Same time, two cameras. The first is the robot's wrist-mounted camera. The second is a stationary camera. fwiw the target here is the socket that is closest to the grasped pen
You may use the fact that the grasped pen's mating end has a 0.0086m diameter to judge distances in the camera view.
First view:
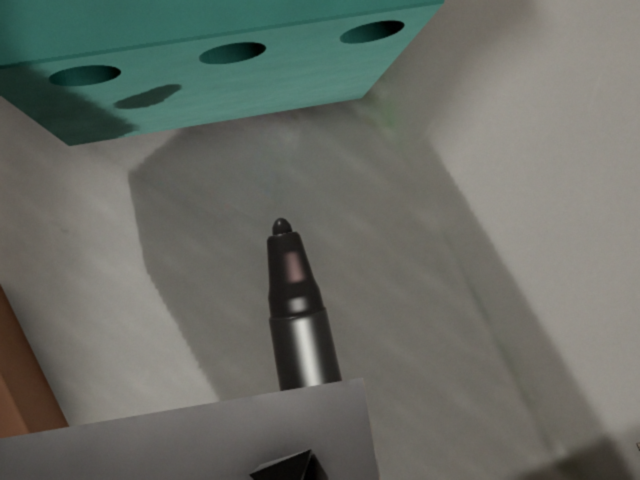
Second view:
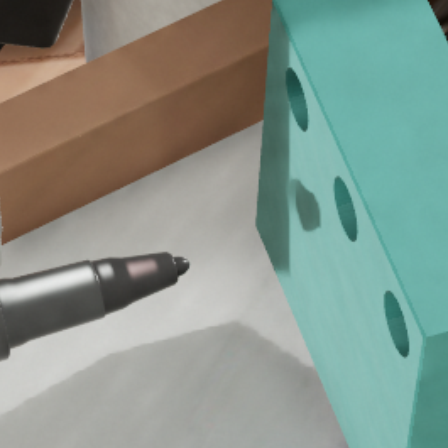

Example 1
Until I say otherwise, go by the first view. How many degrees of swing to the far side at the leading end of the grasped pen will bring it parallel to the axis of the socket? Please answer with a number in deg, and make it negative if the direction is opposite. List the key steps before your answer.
If it were straight, the grasped pen would be seen about 88° from end-on
It's seen about 89° from end-on
Its rear end leans 89 - 88 = 1° to the far side, so its leading end points to the near side
=> 1
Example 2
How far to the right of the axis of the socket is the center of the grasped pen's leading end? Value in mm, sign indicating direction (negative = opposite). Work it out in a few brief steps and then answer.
Leading end at x=279, y=217, socket at x=232, y=53
Gap along the axis ≈ 30.7 mm
Pushed straight in, it lands at x=247, y=51
Its miss has a component of 15.3 px right
Scale that way ≈ 5.55 px/mm
Offset = 15.3 / 5.55 = 2.8 mm
=> 2.8
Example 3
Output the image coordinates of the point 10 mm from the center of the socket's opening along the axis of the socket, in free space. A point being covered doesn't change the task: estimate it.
x=243, y=108
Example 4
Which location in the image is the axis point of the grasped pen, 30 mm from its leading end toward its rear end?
x=310, y=379
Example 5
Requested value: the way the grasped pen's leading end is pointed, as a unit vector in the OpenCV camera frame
[-0.18, -0.98, -0.03]
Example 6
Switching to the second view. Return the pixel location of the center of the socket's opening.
x=345, y=209
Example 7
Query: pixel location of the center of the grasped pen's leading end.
x=189, y=262
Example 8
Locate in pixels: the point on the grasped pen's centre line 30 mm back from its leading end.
x=28, y=307
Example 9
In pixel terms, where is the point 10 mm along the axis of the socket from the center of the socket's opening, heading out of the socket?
x=293, y=222
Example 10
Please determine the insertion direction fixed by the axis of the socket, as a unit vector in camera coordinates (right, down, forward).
[0.95, -0.24, 0.22]
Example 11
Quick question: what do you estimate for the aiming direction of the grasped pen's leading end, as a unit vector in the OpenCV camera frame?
[0.95, -0.25, 0.19]
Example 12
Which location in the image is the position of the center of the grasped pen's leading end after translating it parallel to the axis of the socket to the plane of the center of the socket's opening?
x=350, y=220
